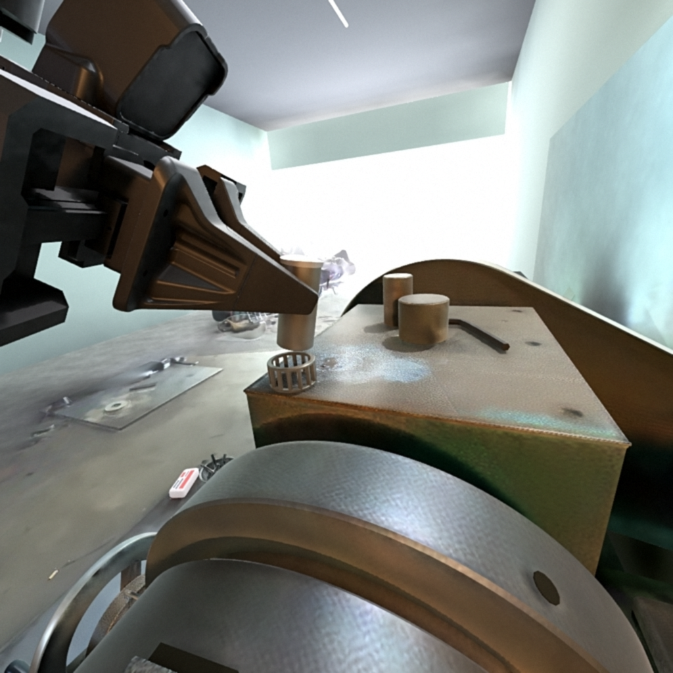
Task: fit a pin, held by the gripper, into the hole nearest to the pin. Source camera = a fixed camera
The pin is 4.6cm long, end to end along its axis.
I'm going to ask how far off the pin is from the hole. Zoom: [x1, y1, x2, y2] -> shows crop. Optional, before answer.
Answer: [190, 210, 390, 410]
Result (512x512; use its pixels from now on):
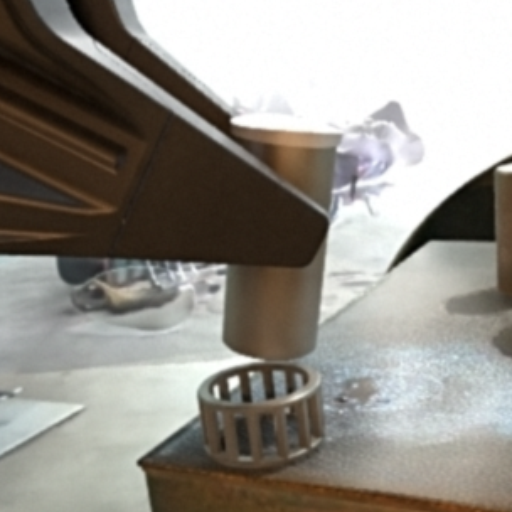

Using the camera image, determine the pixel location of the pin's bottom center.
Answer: (269, 343)

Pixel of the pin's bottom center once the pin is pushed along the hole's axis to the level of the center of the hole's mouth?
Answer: (271, 363)

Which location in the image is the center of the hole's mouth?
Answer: (259, 382)

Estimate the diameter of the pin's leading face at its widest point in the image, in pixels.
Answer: 94 px

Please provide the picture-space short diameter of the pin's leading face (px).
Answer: 34 px

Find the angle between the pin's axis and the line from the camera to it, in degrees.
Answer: 68.4°

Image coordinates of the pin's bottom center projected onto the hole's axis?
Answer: (256, 360)

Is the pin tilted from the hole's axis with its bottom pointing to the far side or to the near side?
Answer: Far side

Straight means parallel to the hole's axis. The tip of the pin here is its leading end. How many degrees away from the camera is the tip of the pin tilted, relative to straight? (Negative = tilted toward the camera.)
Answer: 3.2°

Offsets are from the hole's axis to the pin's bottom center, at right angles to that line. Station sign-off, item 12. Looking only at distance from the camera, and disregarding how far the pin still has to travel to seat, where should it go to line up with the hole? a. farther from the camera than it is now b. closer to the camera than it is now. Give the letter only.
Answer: b

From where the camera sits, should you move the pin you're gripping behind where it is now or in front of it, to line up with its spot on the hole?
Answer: In front

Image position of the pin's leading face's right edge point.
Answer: (316, 345)

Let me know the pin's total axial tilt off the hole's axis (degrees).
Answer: 10.9°

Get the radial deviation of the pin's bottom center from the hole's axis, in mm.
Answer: 10.1 mm
